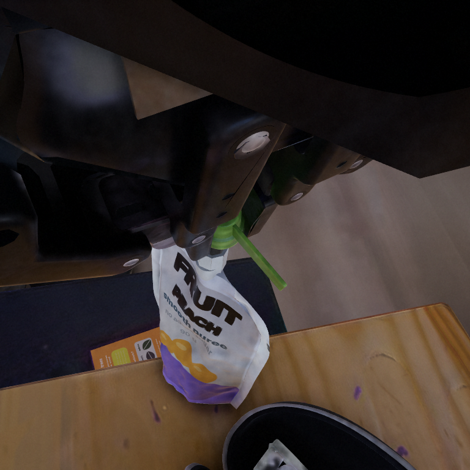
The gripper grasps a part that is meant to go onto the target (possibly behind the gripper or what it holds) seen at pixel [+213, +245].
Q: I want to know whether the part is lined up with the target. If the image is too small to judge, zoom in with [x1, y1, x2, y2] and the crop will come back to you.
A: [170, 170, 270, 270]
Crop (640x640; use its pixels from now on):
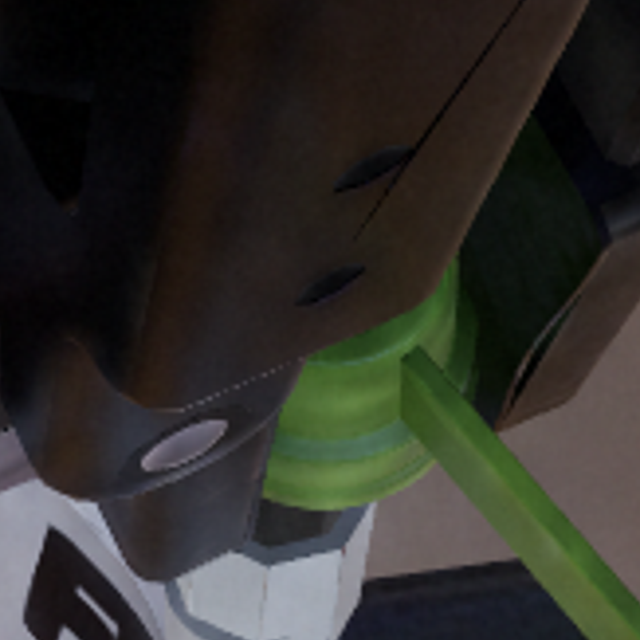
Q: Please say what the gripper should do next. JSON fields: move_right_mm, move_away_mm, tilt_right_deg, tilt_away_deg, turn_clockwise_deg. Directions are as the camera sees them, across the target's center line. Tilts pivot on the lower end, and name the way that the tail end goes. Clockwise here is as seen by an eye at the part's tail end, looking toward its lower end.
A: {"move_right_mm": -1.9, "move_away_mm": -2.3, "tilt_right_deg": 2, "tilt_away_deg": 23, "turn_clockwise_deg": 0}
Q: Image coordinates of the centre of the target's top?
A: (275, 481)
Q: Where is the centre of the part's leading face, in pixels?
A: (323, 362)
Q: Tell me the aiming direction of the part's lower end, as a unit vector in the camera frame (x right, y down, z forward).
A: [-0.04, 0.27, 0.96]
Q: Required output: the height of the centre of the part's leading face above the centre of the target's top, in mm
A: 9.2 mm
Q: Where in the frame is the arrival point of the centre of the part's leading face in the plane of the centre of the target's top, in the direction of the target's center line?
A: (309, 455)
